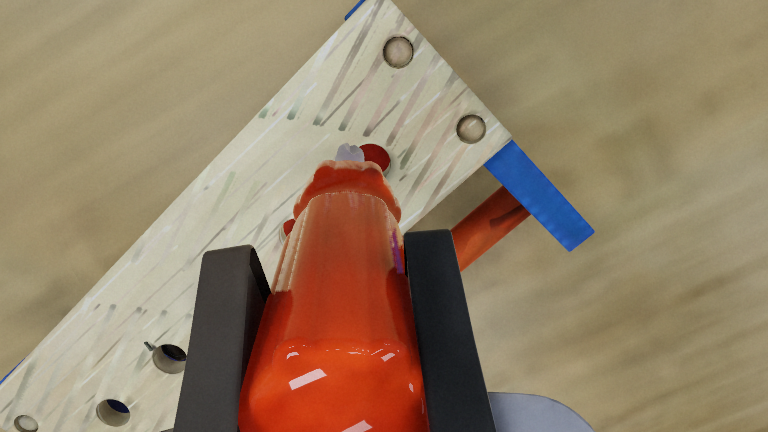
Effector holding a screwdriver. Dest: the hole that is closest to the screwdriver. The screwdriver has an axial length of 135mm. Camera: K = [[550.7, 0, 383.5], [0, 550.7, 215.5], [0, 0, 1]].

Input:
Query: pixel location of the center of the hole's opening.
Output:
(370, 163)
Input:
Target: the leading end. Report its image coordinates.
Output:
(348, 149)
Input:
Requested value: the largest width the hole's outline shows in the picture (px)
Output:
40 px
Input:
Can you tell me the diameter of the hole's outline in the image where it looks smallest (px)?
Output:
38 px
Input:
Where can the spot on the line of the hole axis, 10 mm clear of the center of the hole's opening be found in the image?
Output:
(369, 170)
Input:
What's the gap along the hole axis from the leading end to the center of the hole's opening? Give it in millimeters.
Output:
Can't tell exactly from nearly end-on: probably 0 to 16 mm. A side view would help.
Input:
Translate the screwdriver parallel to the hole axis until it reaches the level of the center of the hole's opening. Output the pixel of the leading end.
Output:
(351, 141)
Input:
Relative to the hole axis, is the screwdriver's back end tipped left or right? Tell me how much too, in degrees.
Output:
right, 4°
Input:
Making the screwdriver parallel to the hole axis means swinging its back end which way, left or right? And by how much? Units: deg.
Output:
left, 4°
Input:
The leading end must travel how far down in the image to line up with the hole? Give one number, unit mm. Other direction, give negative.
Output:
8
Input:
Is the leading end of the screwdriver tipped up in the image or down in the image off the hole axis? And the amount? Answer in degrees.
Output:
up, 1°
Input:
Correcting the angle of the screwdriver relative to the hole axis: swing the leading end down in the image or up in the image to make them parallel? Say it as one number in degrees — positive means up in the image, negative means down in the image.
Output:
-1
